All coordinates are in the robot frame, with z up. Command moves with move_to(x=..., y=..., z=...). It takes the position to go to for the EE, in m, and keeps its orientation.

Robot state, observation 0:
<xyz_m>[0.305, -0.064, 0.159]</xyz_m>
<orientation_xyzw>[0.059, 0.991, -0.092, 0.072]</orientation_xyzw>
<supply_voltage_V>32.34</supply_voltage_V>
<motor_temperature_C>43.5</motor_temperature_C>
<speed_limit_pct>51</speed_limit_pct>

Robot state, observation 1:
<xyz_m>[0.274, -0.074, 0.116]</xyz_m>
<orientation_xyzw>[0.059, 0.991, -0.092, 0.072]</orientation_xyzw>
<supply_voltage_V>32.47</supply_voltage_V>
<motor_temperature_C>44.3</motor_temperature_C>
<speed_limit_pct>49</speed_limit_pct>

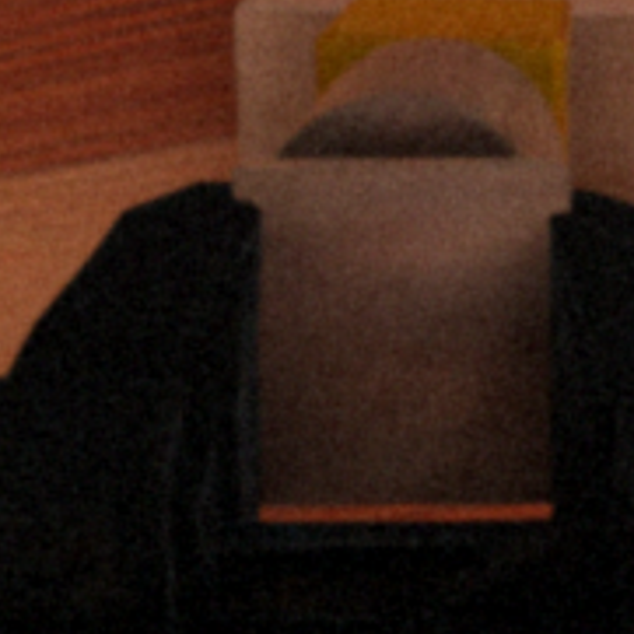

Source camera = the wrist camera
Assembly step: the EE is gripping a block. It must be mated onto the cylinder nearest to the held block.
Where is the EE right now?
[0.274, -0.074, 0.116]

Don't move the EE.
move_to(x=0.274, y=-0.074, z=0.116)

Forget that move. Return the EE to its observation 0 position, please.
move_to(x=0.305, y=-0.064, z=0.159)
